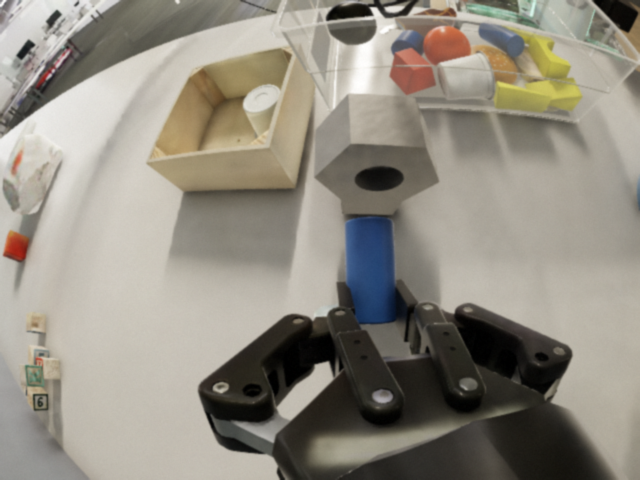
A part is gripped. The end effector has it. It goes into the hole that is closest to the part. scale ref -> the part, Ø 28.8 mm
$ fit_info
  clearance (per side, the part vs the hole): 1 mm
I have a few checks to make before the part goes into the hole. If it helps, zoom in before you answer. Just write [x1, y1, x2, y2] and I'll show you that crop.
[240, 90, 480, 330]
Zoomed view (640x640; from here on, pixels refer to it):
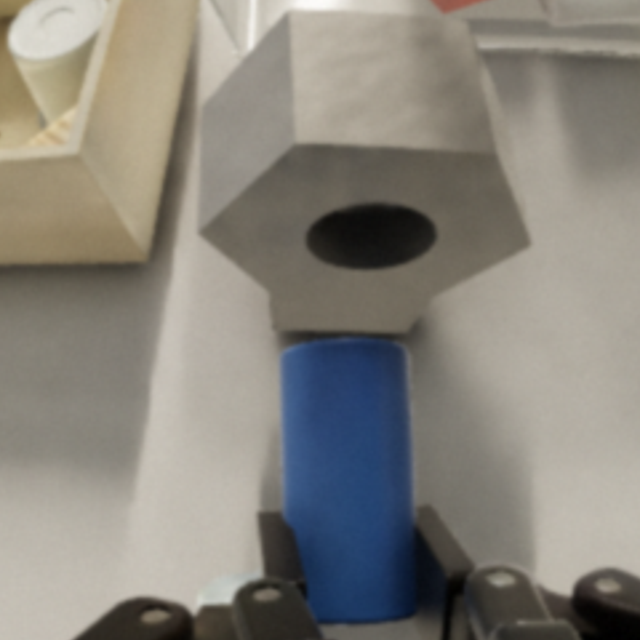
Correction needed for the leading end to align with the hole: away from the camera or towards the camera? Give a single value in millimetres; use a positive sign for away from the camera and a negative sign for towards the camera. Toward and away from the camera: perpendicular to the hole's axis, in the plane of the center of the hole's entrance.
-1.6
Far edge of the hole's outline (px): (372, 269)
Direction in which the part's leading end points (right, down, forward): [-0.01, -0.99, 0.16]
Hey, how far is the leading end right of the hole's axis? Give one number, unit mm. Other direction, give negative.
-7.8
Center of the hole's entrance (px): (371, 239)
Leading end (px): (343, 352)
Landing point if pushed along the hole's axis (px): (338, 244)
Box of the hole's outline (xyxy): [305, 203, 436, 269]
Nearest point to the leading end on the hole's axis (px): (378, 347)
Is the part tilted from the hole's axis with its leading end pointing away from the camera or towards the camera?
Towards
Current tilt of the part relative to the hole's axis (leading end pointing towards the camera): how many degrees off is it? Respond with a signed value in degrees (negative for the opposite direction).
8.8
